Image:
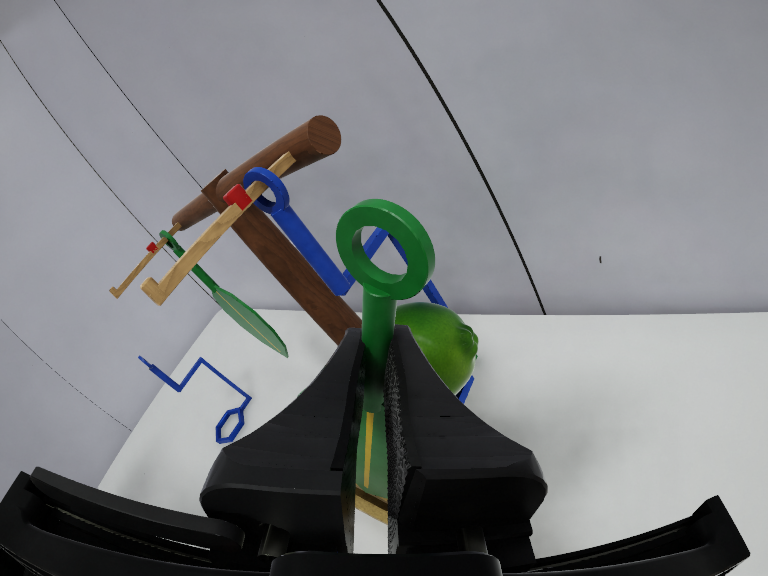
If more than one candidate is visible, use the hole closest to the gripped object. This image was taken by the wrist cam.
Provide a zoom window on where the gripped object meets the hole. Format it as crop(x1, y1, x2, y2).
crop(300, 390, 430, 520)
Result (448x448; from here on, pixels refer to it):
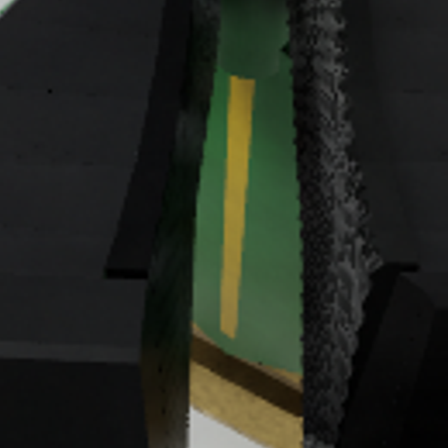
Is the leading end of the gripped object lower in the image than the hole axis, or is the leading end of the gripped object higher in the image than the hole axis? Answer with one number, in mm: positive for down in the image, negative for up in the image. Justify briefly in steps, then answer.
Leading end at [231, 347], hole at [229, 364]
Gap along the axis ≈ 8.3 mm
Pushed straight in, it lands at [231, 351]
Its miss has a component of 13.0 px up in the image
Scale that way ≈ 5.18 px/mm
Offset = 13.0 / 5.18 = 2.5 mm
Answer: -2.5
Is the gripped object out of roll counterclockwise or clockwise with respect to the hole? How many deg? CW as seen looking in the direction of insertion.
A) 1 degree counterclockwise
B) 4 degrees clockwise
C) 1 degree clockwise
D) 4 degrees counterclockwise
B
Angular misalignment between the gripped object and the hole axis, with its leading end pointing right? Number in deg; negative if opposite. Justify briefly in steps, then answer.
Leading end at [231, 347]
50 mm back along its center line: [237, 251]
If it were straight, that would be at [231, 317]
The difference has a component of 5.6 px right
At about 6.99 px/mm, that's 5.6 / 6.99 = 0.8 mm
Its tail end leans asin(0.8 / 50) = 1° that way, so its leading end points left
Answer: -1
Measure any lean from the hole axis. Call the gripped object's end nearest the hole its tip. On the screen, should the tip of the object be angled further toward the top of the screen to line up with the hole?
Yes
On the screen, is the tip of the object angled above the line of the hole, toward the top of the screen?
No
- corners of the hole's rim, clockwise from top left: [160, 308], [315, 392], [300, 419], [144, 334]
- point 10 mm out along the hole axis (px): [229, 360]
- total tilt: 12 degrees
